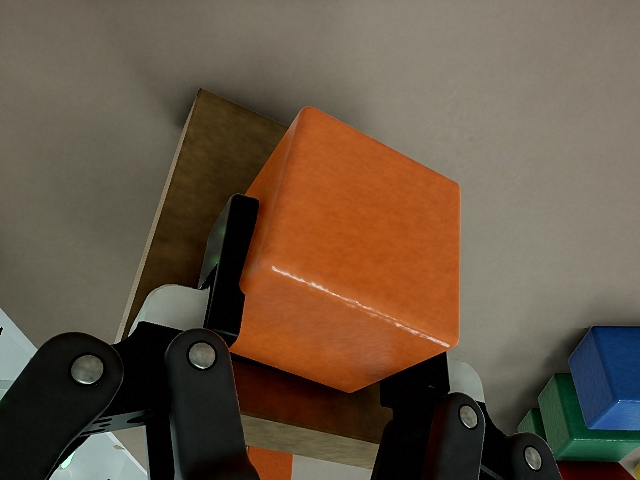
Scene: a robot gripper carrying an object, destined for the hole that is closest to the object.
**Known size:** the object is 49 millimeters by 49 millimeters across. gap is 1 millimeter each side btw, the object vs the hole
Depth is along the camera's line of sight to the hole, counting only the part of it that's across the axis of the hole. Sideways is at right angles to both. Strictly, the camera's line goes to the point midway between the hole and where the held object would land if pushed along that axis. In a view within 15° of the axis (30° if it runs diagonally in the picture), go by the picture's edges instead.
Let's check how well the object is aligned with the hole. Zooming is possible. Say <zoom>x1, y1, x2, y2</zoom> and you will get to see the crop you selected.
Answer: <zoom>120, 160, 440, 480</zoom>
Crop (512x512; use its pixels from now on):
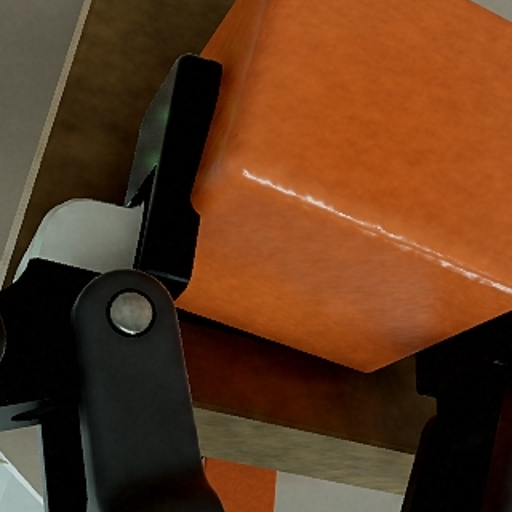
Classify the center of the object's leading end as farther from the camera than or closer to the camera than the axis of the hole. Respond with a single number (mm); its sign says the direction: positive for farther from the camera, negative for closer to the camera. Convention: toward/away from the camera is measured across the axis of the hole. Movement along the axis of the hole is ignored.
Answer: -3
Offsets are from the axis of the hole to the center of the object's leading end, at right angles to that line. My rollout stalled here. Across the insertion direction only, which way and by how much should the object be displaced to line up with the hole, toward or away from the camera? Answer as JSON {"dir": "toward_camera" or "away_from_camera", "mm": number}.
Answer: {"dir": "away_from_camera", "mm": 3}
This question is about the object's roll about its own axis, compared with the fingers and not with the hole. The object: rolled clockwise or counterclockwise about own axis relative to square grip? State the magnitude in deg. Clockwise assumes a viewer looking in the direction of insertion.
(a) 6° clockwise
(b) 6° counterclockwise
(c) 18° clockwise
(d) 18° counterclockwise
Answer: a
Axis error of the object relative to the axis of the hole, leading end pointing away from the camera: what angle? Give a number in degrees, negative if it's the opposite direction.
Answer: 5
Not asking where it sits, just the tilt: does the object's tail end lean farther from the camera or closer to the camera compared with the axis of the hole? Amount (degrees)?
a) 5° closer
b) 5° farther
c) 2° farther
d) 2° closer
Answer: a
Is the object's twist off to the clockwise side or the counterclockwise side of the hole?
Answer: clockwise
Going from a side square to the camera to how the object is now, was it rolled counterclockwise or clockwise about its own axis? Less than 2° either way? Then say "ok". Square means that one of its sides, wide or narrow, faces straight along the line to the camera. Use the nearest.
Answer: counterclockwise
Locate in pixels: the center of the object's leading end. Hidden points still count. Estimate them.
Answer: [276, 215]
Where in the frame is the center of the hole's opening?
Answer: [276, 219]
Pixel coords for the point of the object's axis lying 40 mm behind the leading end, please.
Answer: [385, 118]
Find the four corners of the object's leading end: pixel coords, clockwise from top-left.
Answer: [191, 66], [397, 157], [368, 377], [117, 290]
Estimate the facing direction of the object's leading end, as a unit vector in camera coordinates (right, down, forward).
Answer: [-0.46, 0.45, 0.77]
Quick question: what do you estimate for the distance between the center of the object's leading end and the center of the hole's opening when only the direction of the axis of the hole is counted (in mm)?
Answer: 4 mm
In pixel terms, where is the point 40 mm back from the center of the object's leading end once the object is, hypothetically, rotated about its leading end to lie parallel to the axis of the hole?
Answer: [387, 98]
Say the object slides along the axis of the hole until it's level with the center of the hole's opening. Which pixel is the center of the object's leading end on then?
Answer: [266, 225]
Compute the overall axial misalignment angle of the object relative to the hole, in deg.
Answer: 6°
